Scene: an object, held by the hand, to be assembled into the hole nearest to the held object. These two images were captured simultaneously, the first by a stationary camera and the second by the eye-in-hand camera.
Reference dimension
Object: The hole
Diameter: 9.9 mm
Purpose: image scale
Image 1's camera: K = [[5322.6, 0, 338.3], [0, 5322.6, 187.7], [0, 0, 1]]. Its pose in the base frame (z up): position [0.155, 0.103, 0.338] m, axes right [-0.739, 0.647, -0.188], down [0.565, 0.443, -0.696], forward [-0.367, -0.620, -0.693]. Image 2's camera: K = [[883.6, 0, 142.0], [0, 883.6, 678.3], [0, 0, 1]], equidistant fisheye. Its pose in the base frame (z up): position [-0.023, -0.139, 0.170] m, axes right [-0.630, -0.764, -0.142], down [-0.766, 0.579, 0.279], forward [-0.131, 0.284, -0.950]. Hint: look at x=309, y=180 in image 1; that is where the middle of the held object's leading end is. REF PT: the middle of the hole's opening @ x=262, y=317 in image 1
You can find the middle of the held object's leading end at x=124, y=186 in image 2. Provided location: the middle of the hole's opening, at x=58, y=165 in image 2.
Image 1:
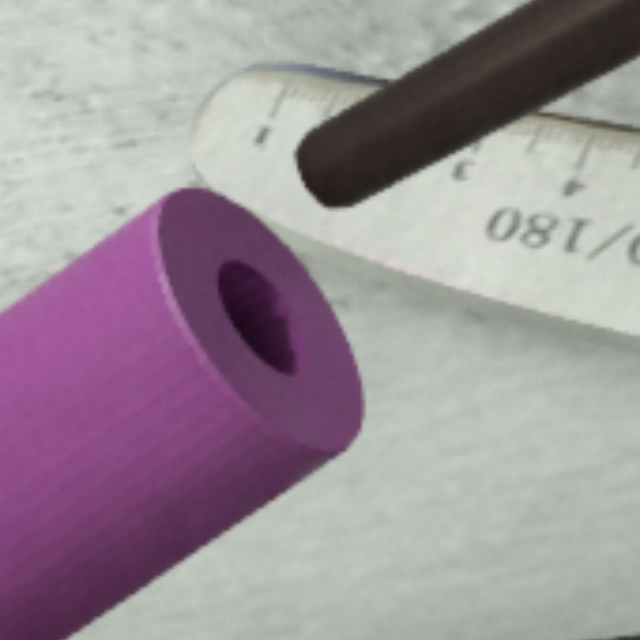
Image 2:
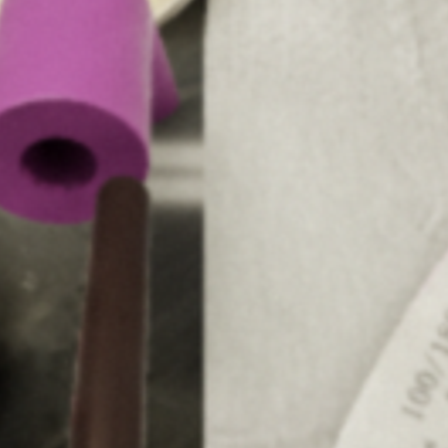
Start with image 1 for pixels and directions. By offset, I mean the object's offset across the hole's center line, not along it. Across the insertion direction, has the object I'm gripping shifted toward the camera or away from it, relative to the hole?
It has shifted away from the camera.
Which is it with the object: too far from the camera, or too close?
Too far from the camera, 6.3 mm.
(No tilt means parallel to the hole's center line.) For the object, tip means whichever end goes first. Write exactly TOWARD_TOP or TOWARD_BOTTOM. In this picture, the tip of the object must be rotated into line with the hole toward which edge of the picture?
TOWARD_BOTTOM
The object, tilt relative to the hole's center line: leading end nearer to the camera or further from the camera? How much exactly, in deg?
nearer, 1°
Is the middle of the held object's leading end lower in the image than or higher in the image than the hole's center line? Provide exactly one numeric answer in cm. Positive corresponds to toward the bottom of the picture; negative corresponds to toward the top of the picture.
-0.64
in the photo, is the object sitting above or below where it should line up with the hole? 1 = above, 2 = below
1
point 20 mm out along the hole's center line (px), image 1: x=467, y=175
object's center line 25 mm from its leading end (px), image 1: x=586, y=27
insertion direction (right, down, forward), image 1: [-0.75, 0.53, 0.40]
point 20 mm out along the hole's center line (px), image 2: x=47, y=279
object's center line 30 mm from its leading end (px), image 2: x=108, y=399
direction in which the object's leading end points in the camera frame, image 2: [0.05, -0.99, 0.15]
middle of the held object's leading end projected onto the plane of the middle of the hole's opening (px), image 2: x=125, y=150
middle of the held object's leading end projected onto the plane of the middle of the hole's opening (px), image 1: x=242, y=227
